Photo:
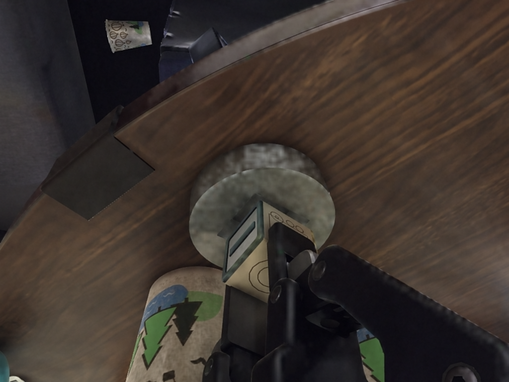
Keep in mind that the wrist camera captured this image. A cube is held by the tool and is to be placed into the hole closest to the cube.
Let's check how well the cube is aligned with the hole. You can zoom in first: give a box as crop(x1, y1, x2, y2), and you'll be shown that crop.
crop(160, 140, 330, 310)
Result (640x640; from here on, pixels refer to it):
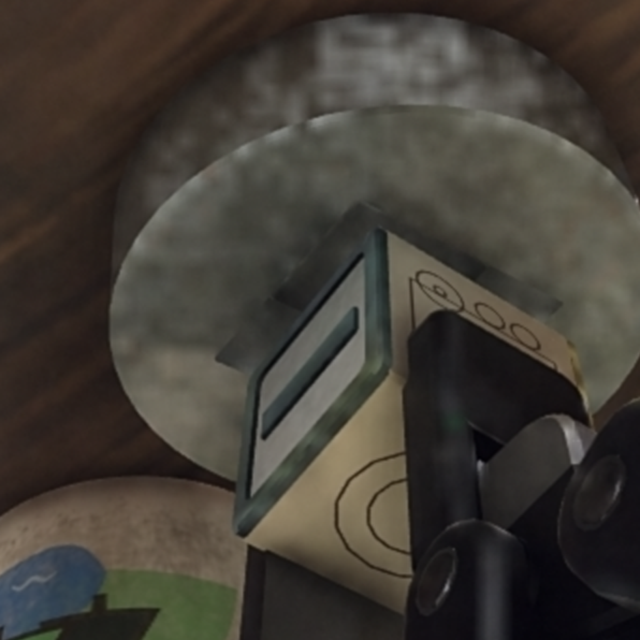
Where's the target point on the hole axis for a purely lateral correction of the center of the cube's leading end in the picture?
[394, 361]
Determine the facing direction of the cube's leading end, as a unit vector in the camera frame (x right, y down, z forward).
[0.00, -0.49, 0.87]
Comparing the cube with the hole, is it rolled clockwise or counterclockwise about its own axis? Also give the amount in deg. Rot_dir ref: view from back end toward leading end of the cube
Counterclockwise, 1°
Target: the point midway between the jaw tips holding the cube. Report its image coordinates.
[409, 452]
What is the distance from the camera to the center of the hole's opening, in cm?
18.2 cm
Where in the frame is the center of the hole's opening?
[388, 331]
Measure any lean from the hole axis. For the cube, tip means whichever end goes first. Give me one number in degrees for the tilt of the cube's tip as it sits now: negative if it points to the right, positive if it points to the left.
-4°
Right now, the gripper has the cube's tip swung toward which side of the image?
Right
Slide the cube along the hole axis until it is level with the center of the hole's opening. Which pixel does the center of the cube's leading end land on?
[404, 329]
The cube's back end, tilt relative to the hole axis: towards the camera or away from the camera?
Towards
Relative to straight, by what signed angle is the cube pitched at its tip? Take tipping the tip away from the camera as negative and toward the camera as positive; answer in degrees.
-11°
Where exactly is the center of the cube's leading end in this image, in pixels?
[409, 359]
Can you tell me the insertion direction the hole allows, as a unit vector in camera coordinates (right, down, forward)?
[-0.10, -0.63, 0.77]
